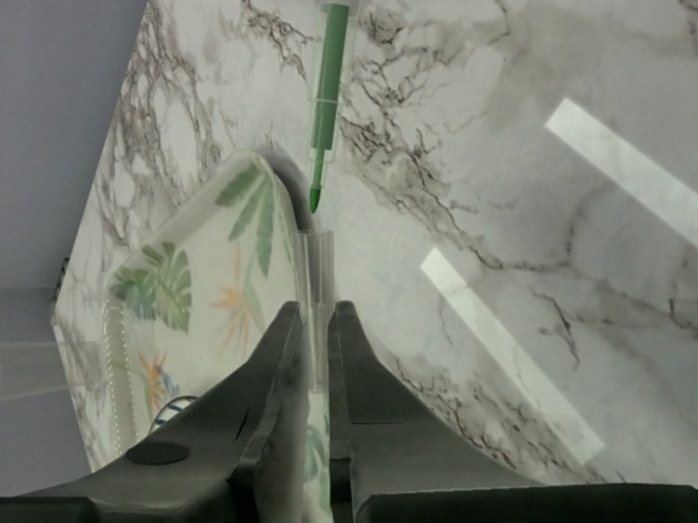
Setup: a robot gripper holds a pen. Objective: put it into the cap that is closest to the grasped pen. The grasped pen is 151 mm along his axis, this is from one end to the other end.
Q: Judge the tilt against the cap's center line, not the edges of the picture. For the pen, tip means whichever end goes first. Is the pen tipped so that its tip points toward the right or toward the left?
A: Its tip points toward the left.
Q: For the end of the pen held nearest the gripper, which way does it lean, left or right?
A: right
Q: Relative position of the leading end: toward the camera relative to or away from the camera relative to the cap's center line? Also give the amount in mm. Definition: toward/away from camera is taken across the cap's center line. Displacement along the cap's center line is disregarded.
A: Can't tell exactly from this view: somewhere between 4.0 mm toward and 9.0 mm away. I'd look again from closer, or from another side.
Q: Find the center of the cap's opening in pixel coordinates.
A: [312, 231]
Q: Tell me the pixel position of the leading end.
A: [312, 213]
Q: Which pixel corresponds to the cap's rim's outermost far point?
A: [312, 230]
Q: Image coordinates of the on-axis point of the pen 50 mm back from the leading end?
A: [339, 2]
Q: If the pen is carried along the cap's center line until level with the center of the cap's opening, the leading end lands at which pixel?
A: [313, 232]
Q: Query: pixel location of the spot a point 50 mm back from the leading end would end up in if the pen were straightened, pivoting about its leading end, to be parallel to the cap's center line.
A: [306, 0]
